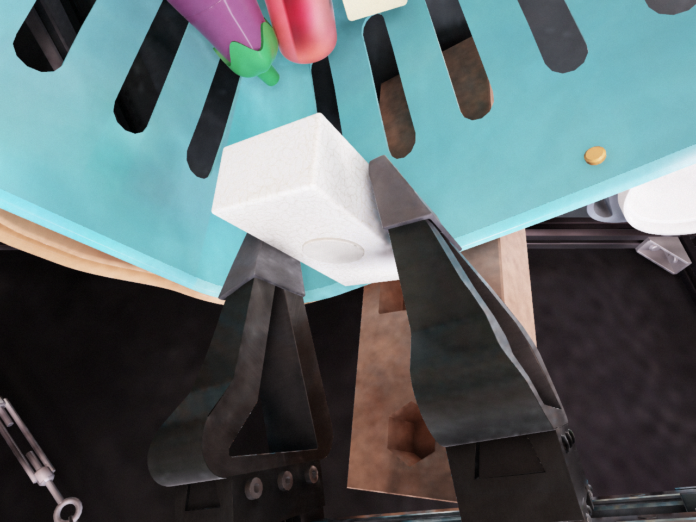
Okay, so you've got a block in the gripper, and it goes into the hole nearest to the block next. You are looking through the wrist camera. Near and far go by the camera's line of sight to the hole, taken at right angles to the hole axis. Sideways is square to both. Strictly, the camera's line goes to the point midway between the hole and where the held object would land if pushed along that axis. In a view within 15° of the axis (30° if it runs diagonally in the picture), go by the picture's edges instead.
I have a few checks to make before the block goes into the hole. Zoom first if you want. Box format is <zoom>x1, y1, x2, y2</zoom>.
<zoom>170, 40, 480, 350</zoom>
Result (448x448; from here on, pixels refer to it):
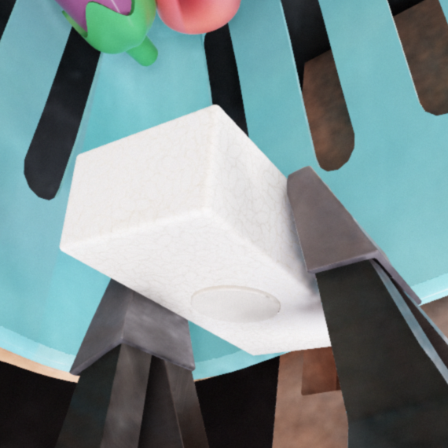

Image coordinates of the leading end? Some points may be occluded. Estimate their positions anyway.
(309, 312)

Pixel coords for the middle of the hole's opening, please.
(353, 351)

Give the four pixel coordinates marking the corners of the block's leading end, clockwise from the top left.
(257, 285), (369, 264), (370, 342), (252, 356)

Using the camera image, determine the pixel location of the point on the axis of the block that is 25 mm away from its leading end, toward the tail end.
(260, 275)

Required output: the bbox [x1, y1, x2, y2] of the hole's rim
[300, 305, 410, 395]

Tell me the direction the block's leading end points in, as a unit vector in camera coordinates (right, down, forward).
[0.51, 0.33, 0.79]

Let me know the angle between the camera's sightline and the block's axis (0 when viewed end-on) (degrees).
34

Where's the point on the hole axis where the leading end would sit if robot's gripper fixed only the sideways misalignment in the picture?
(314, 323)

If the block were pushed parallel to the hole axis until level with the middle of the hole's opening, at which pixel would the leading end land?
(349, 341)

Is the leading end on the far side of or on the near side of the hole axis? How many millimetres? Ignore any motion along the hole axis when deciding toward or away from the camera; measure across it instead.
3.5 mm to the far side

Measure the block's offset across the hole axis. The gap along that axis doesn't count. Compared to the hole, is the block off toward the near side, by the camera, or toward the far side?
Toward the far side, 3.5 mm.

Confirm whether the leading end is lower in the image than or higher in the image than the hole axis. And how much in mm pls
1.6 mm higher

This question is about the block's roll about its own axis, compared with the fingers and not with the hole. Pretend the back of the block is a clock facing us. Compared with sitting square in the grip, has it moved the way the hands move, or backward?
It has moved the way the hands move, 12°.

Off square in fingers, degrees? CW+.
+12°

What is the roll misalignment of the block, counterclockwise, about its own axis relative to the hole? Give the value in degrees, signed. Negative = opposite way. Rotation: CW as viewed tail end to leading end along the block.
-2

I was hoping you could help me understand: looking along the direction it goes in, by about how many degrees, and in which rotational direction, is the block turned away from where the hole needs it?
2° clockwise

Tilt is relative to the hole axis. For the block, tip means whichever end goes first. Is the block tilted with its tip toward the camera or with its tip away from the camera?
It's tilted 9° with its tip away from the camera.
